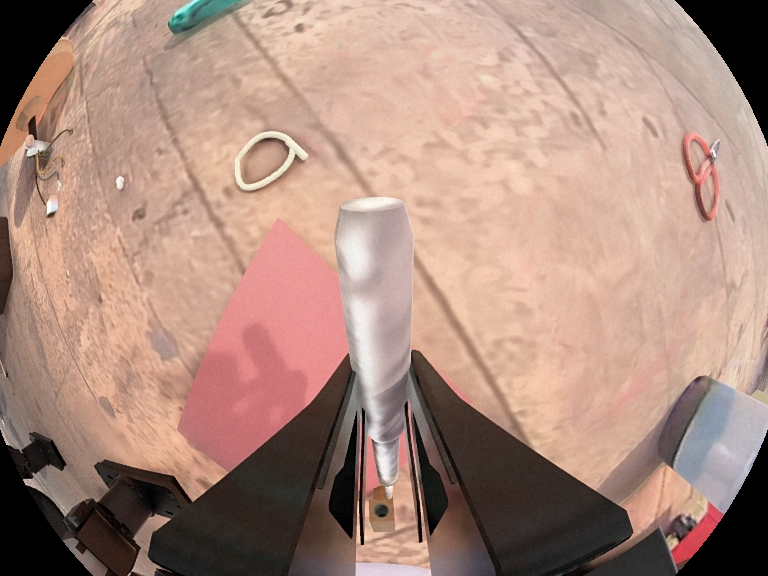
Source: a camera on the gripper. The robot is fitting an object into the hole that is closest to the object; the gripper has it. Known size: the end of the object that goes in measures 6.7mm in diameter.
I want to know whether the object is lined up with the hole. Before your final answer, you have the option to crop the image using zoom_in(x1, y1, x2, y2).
zoom_in(350, 450, 450, 550)
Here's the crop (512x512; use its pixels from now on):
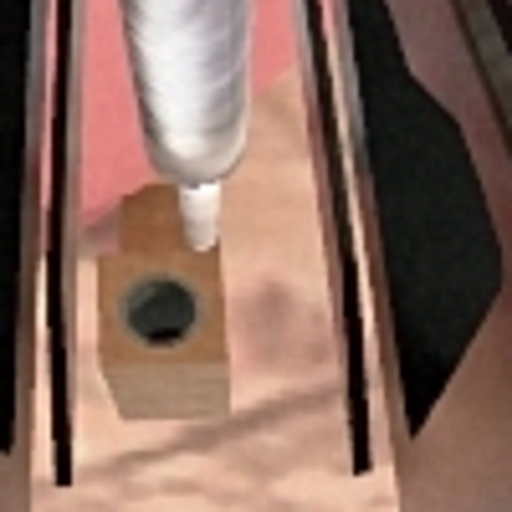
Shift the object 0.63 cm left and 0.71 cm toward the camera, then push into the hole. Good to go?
Yes. It's already straight, so go ahead.
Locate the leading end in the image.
x=201, y=235
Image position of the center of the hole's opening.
x=160, y=310
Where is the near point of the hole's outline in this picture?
x=164, y=341
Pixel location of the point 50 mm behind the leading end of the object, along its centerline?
x=191, y=91
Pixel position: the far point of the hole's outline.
x=156, y=279
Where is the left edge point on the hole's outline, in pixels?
x=124, y=313
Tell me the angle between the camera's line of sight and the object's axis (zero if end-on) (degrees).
18°
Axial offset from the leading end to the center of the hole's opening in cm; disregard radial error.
Hard to tell when looking along the axis: probably 0.00 to 2.10 cm. A look from the side would settle it.
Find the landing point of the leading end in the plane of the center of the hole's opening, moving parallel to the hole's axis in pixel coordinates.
x=202, y=258
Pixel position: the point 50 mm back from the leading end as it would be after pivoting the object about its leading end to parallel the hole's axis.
x=191, y=94
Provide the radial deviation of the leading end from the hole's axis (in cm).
0.95 cm
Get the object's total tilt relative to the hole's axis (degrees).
0°
